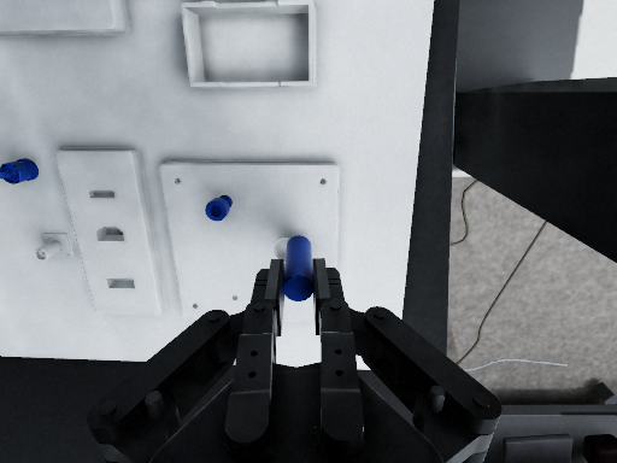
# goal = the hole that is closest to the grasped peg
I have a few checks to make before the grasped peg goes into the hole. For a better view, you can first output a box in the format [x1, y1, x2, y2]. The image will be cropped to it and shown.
[230, 190, 360, 320]
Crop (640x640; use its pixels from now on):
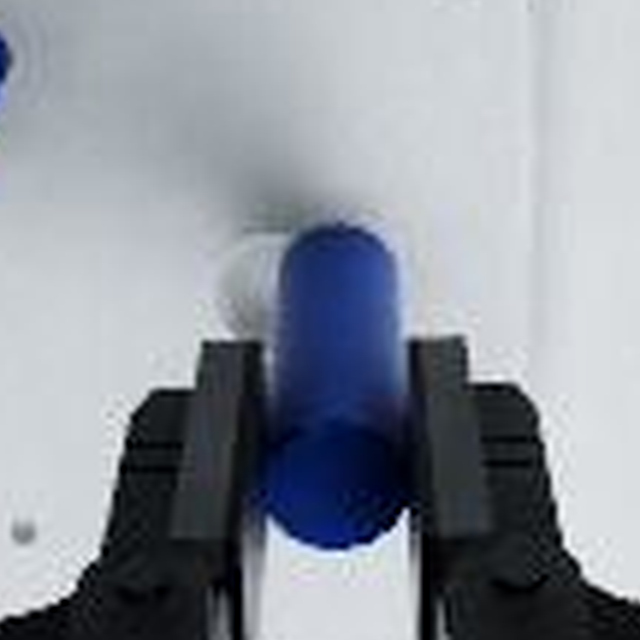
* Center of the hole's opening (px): (276, 294)
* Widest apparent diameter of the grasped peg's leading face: 123 px
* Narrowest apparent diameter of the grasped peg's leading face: 111 px
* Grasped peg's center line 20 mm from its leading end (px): (337, 353)
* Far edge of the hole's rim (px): (262, 351)
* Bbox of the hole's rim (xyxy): [212, 235, 340, 353]
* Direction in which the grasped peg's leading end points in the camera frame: [-0.02, -0.41, 0.91]
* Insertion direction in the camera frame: [0.06, -0.36, 0.93]
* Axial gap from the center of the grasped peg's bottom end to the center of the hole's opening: 3.3 mm
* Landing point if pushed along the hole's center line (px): (340, 267)
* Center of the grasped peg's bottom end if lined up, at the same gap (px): (273, 304)

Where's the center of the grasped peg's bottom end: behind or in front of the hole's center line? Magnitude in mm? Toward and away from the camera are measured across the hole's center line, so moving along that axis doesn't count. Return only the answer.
5.9 mm in front

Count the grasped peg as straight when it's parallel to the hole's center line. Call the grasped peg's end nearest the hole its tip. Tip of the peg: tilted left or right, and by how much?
Left by 5°
